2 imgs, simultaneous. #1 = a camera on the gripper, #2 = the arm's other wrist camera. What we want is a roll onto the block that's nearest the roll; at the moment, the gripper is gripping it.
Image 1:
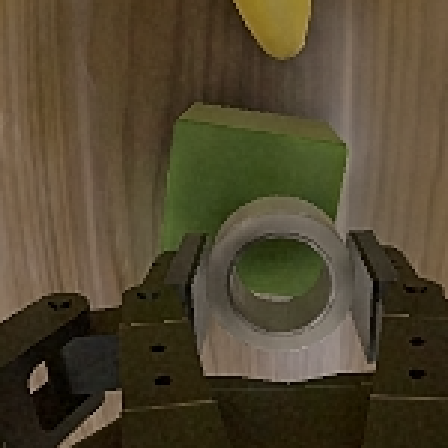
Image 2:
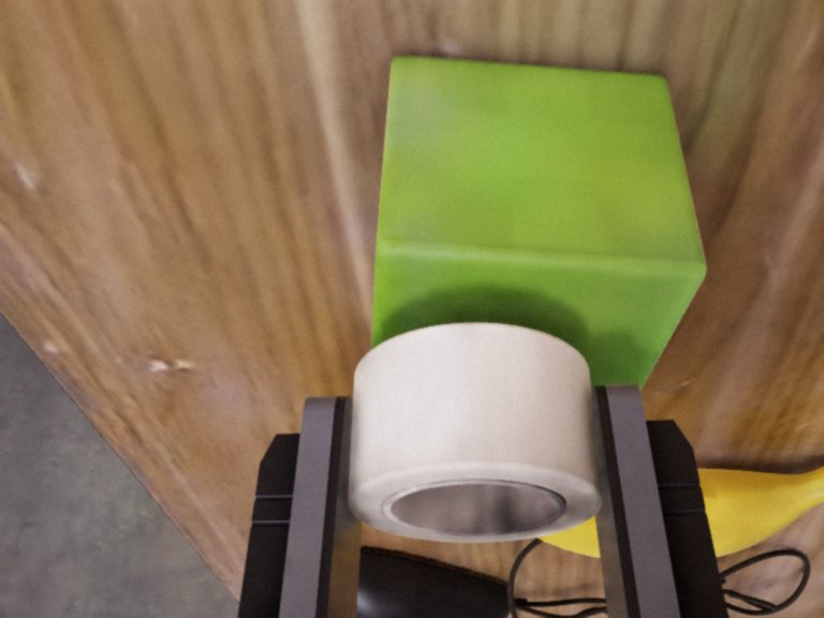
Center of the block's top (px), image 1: (250, 216)
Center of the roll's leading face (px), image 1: (278, 260)
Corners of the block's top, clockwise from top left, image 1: (174, 118), (351, 146), (320, 302), (156, 279)
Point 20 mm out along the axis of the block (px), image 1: (250, 238)
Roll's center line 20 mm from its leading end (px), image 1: (280, 282)
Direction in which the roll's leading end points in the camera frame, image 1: [-0.04, -0.05, 1.00]
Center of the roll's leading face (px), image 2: (470, 377)
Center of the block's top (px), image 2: (517, 351)
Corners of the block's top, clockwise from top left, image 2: (375, 248), (712, 272), (623, 428), (367, 411)
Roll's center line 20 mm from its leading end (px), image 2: (473, 492)
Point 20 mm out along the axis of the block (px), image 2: (521, 447)
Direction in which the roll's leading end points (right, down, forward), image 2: [0.01, -0.86, 0.50]
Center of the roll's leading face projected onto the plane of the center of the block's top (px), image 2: (470, 320)
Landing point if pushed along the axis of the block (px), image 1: (276, 245)

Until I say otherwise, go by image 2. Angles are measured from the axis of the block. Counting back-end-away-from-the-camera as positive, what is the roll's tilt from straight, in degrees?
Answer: 6 degrees

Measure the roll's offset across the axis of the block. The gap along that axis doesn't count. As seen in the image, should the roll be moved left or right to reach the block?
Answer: Right

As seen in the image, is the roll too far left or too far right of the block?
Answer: Too far left

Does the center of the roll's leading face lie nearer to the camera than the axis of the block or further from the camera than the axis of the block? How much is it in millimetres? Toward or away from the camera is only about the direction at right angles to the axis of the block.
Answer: Nearer, 10.2 mm

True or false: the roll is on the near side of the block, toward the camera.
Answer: True

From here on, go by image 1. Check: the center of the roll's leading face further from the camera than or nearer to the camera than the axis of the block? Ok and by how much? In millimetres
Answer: Further, 10.5 mm

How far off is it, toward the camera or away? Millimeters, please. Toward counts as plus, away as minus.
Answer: -10.5 mm
